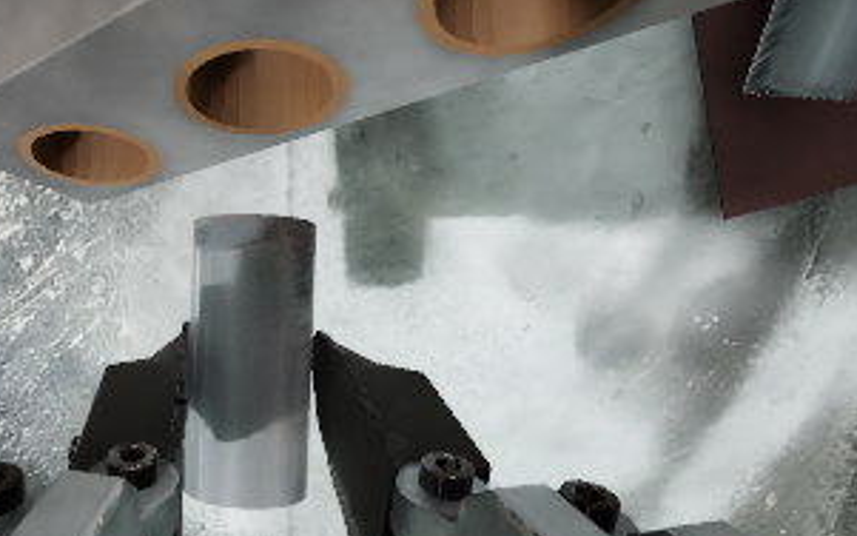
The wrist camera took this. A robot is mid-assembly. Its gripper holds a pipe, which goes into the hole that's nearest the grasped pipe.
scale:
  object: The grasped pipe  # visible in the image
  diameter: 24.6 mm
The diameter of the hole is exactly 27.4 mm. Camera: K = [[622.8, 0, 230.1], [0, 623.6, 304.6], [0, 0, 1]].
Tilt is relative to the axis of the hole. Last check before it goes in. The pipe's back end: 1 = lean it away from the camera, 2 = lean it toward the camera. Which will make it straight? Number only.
2

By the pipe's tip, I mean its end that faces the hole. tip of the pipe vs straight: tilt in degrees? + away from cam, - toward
-11°

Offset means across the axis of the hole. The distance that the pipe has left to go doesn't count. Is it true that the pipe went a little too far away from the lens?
Yes
